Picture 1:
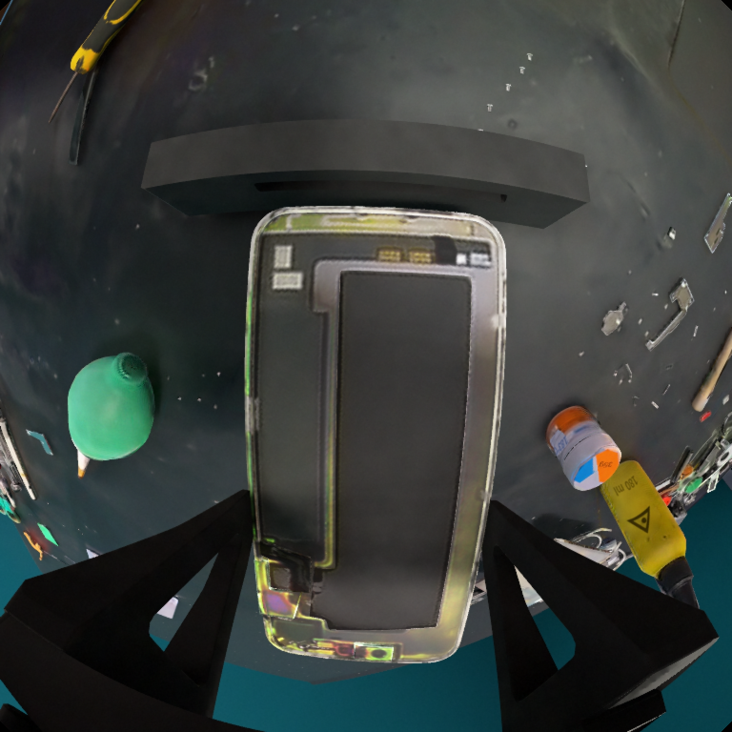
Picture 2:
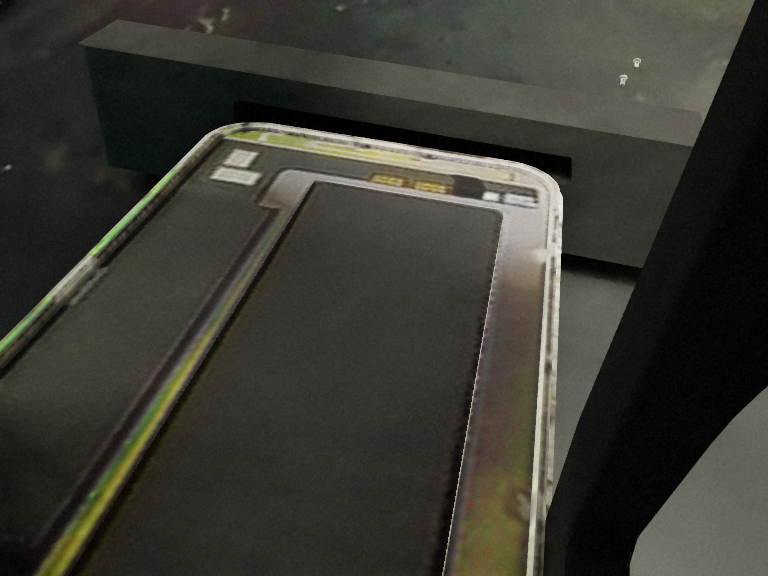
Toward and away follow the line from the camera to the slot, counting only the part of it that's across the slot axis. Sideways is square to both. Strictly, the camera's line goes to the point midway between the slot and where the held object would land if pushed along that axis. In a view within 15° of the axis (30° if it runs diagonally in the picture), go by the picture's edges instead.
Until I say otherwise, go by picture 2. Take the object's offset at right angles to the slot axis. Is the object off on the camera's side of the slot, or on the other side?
the camera's side
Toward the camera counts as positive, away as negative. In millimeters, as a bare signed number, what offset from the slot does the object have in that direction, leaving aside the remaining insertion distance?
2.9
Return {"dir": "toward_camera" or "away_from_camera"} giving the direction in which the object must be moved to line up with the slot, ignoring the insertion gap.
{"dir": "away_from_camera"}
